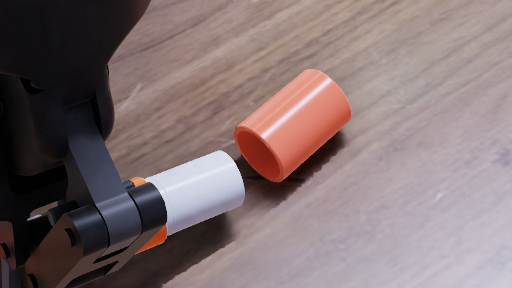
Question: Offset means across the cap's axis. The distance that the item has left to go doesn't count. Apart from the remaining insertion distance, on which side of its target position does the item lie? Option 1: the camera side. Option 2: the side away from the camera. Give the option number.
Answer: 1
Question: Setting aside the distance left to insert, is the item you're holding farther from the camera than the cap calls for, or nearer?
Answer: Nearer
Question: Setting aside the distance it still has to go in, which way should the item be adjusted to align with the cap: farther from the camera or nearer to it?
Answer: Farther
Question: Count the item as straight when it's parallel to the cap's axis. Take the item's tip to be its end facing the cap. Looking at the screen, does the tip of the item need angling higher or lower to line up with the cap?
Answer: Higher
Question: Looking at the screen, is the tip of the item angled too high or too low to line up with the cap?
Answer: Too low
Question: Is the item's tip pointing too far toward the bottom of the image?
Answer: Yes
